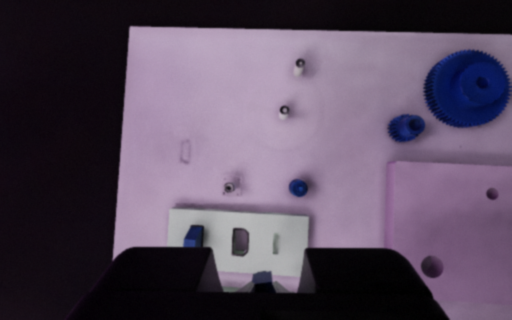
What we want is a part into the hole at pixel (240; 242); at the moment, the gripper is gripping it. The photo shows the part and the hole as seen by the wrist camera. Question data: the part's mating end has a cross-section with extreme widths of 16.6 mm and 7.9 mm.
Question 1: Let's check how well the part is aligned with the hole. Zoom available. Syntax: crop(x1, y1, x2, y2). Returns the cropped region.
crop(200, 200, 320, 320)
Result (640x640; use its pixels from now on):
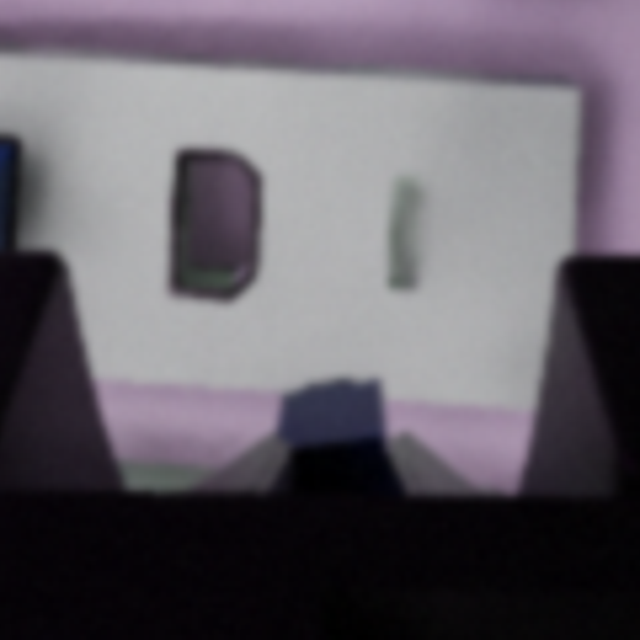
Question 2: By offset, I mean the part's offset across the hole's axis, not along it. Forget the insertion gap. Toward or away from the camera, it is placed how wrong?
Too far away from the camera
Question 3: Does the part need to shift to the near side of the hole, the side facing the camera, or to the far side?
near
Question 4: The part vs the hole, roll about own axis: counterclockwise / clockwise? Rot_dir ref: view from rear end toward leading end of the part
Counterclockwise
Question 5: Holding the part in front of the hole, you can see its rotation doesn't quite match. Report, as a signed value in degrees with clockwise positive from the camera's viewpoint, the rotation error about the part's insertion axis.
-11 degrees
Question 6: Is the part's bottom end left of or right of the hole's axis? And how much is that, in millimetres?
Right, 23.0 mm
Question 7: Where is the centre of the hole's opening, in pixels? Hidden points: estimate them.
[215, 225]
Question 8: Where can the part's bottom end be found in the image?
[345, 447]
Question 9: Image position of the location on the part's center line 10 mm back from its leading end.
[344, 481]
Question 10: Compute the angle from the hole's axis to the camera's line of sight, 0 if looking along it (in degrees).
18 degrees
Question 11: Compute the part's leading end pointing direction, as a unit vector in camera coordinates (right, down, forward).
[0.04, 0.11, 0.99]
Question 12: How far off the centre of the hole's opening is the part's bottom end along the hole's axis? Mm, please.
Can't tell exactly from this far: about 21 to 43 mm. A closer look would help.
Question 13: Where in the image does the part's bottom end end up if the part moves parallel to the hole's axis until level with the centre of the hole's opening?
[347, 343]
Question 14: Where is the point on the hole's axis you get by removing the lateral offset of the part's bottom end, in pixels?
[186, 304]
